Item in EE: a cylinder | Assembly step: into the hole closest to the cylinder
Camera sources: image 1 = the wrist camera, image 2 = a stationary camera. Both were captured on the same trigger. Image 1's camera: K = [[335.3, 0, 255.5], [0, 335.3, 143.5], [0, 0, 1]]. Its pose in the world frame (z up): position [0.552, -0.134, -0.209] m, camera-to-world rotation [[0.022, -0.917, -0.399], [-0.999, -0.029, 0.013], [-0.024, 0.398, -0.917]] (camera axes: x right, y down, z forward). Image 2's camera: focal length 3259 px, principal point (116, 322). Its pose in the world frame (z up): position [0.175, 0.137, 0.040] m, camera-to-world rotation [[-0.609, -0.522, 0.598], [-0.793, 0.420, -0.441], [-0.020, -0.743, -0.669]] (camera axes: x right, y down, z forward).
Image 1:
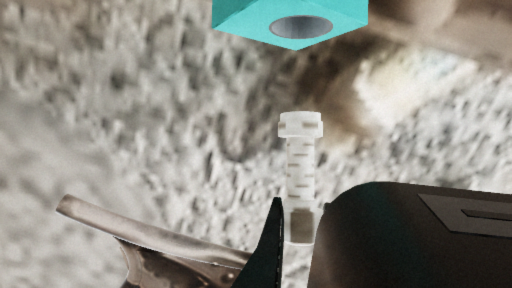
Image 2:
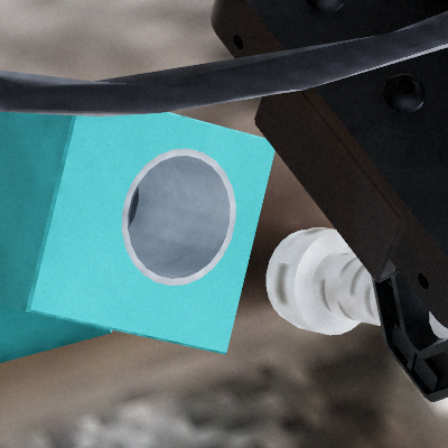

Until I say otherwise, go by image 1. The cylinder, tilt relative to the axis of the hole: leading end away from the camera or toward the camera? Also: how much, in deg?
1° away
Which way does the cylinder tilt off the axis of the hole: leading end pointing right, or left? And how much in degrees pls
1° left
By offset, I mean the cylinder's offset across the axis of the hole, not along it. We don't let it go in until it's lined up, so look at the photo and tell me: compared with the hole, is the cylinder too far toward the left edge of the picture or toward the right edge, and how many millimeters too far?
Toward the right edge, 1 mm
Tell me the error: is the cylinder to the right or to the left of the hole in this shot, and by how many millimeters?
To the right, 1 millimeter
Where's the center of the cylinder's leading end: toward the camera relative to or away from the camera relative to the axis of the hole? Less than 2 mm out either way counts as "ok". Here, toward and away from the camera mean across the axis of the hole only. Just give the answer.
away
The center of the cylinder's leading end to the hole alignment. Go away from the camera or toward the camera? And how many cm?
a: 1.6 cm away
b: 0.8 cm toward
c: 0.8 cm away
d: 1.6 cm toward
b
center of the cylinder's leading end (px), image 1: (300, 113)
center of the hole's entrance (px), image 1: (300, 28)
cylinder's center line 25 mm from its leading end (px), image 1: (300, 172)
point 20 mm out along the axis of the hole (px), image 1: (299, 77)
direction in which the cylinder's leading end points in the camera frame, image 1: [0.01, -1.00, 0.05]
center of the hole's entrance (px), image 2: (179, 217)
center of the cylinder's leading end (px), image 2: (302, 276)
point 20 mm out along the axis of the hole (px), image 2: (241, 231)
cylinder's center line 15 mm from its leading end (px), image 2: (353, 286)
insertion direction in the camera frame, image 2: [-0.55, -0.15, 0.82]
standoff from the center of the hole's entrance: 3.3 cm
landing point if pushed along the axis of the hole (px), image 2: (197, 251)
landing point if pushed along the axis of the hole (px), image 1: (301, 35)
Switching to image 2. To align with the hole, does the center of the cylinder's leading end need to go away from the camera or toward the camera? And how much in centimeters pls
0.6 cm toward
